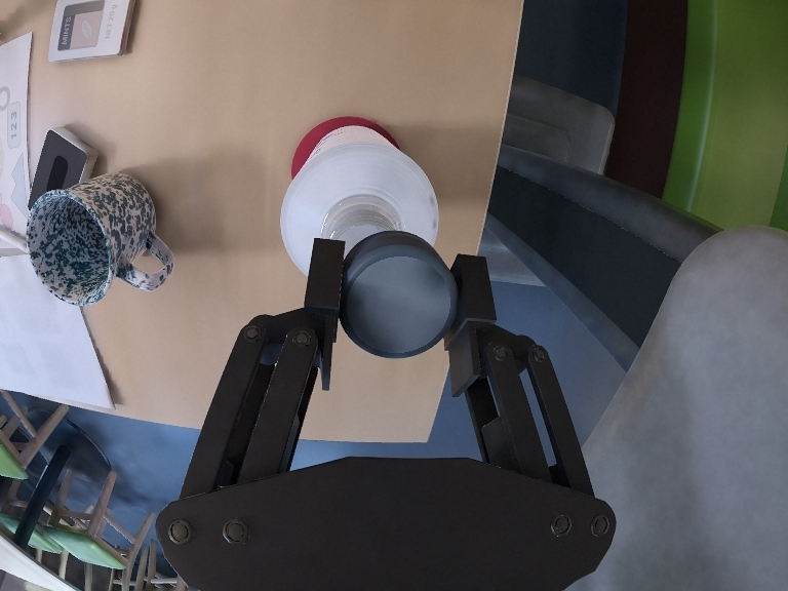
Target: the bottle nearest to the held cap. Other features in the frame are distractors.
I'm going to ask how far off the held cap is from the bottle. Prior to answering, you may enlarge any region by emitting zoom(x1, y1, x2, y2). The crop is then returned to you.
zoom(270, 170, 490, 390)
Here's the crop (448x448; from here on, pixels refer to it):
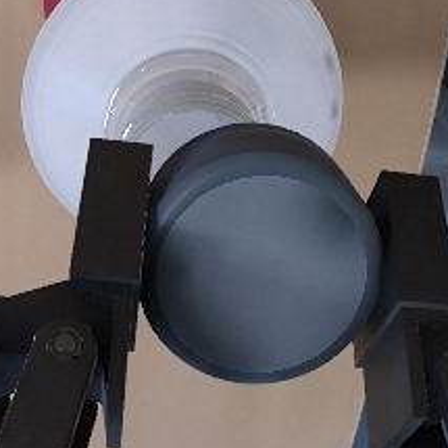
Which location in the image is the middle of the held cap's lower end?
(248, 230)
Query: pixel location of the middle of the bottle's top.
(194, 179)
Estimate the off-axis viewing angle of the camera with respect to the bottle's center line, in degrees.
22.7
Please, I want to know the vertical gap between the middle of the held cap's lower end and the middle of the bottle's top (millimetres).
17.2
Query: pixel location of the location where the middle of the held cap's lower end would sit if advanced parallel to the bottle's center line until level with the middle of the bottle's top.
(236, 182)
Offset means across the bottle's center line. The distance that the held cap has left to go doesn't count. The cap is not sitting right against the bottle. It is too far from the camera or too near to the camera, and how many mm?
Too far from the camera, by 2.0 mm.
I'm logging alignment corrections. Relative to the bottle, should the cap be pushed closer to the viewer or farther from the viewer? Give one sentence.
It should be pushed closer to the viewer.
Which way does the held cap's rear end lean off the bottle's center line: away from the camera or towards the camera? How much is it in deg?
7.4° towards
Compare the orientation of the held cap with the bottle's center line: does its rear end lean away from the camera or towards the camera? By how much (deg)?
7.4° towards
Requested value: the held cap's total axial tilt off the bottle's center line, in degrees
7.4
